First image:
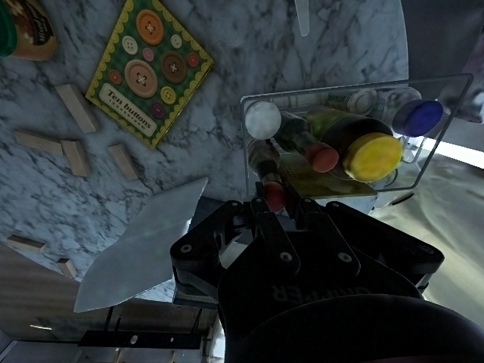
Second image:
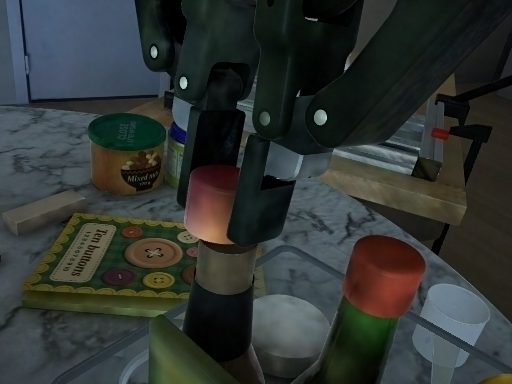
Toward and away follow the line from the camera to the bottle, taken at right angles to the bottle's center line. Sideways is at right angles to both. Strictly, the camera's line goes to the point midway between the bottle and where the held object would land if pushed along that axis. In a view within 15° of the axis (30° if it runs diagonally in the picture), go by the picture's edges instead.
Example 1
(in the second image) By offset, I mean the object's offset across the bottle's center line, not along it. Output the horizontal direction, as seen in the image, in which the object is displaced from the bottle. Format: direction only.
left
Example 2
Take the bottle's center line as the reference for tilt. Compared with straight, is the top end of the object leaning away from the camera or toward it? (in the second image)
Away
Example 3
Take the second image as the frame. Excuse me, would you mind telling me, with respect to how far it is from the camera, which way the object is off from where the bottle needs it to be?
Too far from the camera
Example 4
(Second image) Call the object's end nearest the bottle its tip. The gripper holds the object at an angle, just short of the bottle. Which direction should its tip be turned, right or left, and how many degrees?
Right, 2.3 degrees
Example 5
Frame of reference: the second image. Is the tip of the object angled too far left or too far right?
Too far left
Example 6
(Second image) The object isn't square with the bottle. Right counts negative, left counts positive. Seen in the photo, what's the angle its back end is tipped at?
-2.3°
